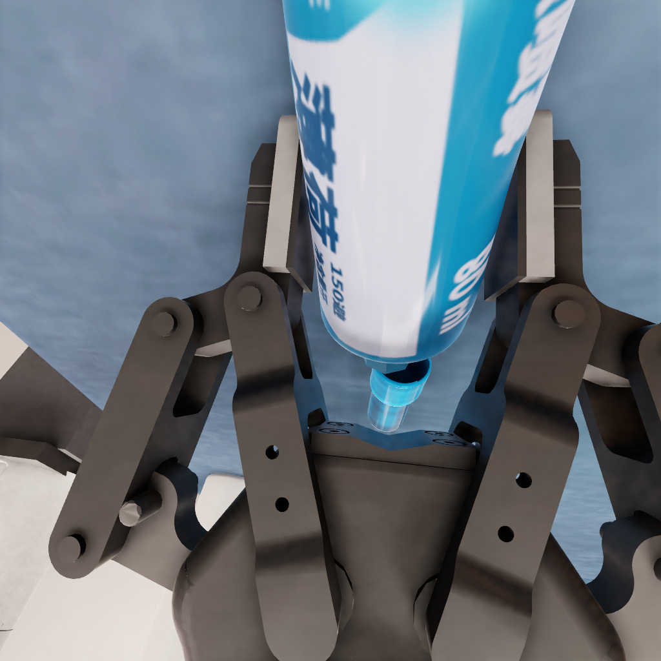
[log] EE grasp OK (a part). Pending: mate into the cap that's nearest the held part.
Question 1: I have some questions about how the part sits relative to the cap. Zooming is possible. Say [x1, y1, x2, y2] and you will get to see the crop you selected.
[280, 220, 510, 450]
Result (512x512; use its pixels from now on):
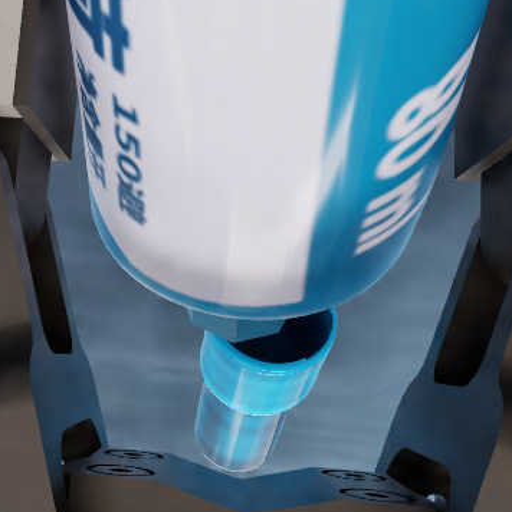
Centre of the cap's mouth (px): (272, 312)
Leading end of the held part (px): (237, 294)
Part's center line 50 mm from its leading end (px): (262, 35)
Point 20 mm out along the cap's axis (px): (294, 239)
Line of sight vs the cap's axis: 37 degrees
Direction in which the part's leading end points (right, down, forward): [0.06, 0.64, 0.76]
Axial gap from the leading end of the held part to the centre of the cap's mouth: 10.2 mm
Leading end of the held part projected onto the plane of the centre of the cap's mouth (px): (229, 329)
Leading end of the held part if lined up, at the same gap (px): (283, 277)
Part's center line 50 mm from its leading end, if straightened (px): (298, 36)

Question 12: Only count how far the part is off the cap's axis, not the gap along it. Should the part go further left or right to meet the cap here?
right

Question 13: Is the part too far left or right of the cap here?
left

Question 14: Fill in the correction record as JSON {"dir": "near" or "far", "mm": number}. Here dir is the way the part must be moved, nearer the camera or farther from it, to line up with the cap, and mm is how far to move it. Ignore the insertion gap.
{"dir": "far", "mm": 5.8}

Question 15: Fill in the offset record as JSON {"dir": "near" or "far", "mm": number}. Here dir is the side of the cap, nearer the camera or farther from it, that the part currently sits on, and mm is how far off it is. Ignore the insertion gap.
{"dir": "near", "mm": 5.8}

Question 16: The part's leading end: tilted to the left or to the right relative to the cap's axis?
Right

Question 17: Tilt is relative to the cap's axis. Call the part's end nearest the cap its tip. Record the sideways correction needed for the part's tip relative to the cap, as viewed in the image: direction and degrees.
Left, 5°
